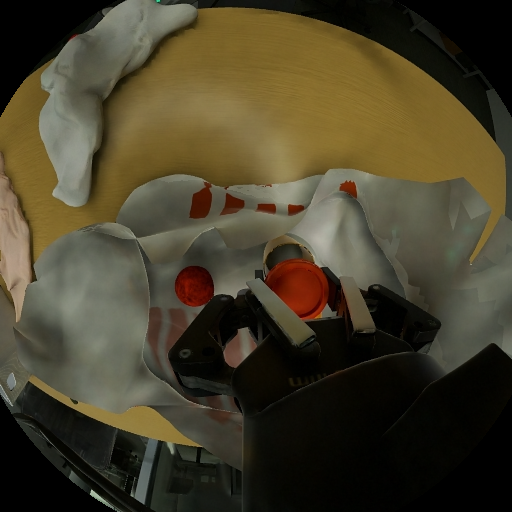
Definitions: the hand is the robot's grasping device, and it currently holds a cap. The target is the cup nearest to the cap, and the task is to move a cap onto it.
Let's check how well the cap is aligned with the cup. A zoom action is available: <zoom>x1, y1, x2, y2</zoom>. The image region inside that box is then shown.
<zoom>210, 200, 350, 340</zoom>
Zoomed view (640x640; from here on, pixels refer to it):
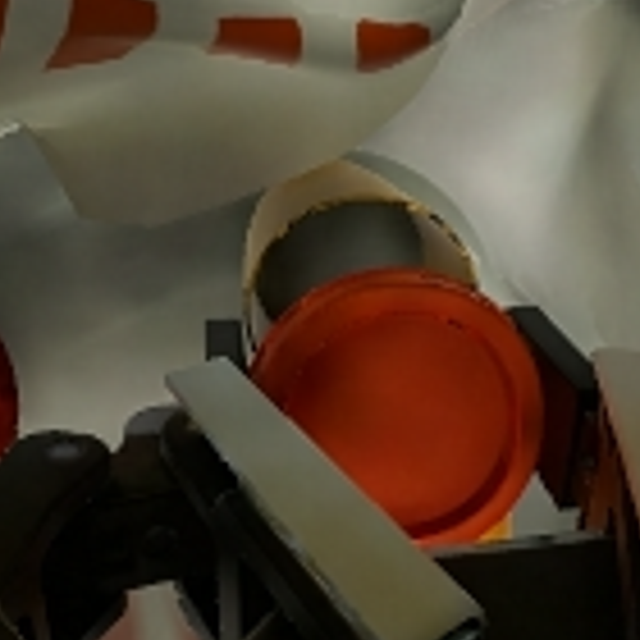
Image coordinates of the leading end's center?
(393, 418)
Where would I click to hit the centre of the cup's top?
(365, 312)
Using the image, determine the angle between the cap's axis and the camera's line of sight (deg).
22.9
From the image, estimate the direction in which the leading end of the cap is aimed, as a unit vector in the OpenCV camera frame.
[-0.04, -0.14, 0.99]
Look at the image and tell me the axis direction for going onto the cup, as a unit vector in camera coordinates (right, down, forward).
[-0.08, -0.27, 0.96]
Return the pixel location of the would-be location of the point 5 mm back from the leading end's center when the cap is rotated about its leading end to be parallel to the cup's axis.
(400, 431)
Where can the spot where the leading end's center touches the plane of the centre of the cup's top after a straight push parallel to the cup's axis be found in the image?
(362, 368)
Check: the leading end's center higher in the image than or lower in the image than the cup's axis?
lower
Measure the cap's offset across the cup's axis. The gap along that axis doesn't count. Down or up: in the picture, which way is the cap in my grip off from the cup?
down
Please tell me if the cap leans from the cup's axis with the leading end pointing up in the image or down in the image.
down
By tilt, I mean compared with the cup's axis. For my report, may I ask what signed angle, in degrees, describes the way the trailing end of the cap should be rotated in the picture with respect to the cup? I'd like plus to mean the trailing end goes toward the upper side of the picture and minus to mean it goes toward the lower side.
-7.4°
